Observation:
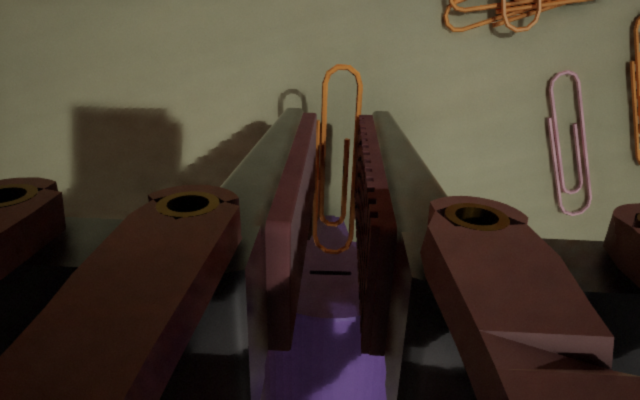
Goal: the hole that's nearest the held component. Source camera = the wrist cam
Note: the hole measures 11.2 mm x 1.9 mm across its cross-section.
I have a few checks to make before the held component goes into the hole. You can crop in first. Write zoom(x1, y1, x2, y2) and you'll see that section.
zoom(220, 80, 430, 290)
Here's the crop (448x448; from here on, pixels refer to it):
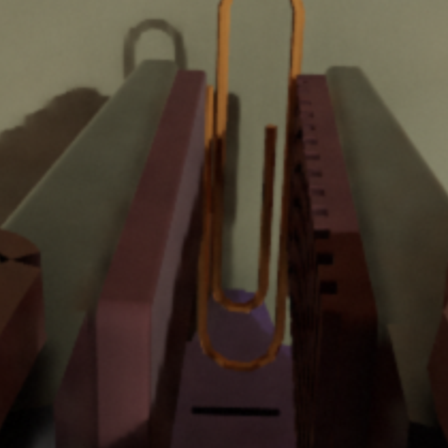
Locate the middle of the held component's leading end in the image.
(238, 370)
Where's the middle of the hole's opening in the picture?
(235, 411)
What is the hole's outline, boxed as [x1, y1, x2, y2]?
[189, 406, 281, 416]
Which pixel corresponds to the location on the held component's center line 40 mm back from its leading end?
(252, 37)
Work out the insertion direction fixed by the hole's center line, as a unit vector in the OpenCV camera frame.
[-0.02, 0.92, 0.38]
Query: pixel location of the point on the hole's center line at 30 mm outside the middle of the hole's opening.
(242, 177)
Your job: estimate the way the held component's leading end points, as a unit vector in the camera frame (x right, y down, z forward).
[-0.03, 0.91, 0.41]
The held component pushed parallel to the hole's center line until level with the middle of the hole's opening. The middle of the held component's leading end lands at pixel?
(237, 410)
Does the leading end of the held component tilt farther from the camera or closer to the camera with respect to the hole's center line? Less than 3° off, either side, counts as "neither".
neither
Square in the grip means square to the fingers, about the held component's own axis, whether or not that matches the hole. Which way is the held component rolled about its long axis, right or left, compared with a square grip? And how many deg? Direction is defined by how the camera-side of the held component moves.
left, 5°
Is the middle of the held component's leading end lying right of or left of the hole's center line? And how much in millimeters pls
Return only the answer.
0 mm
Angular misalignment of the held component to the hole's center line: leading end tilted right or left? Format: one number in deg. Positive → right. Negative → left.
-1
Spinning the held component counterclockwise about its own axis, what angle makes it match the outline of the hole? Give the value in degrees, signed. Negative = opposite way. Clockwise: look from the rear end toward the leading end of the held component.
+6
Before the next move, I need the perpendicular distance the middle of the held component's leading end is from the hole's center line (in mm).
0 mm
